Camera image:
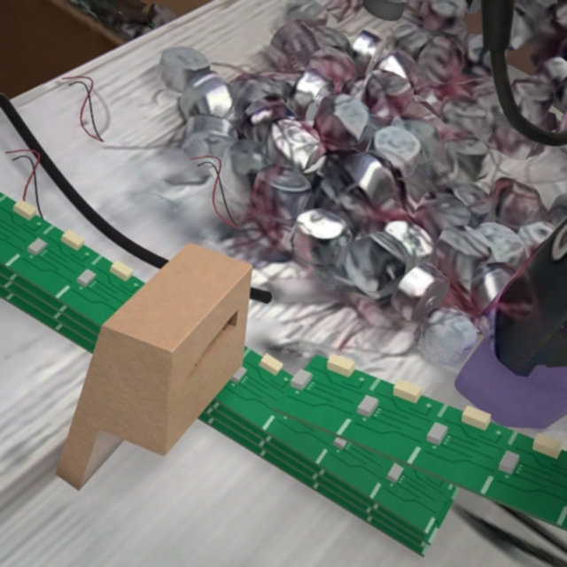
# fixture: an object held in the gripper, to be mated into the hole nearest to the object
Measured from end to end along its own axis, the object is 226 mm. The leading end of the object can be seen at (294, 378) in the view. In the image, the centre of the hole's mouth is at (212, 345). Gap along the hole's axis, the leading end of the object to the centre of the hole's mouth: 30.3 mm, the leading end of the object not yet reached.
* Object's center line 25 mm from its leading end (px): (368, 407)
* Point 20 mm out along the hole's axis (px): (269, 366)
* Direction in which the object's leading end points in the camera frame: [-0.89, -0.32, 0.33]
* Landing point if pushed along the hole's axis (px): (207, 345)
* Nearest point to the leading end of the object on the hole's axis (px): (298, 377)

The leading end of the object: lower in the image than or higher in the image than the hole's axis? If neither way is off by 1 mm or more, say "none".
none

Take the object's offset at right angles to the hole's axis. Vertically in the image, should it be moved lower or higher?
Higher

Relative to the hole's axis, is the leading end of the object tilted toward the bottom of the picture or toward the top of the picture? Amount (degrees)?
1° up

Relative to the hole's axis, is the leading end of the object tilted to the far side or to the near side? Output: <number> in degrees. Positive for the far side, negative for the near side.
+2

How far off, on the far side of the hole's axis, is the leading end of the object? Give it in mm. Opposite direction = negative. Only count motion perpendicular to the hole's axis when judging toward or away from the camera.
-4.2
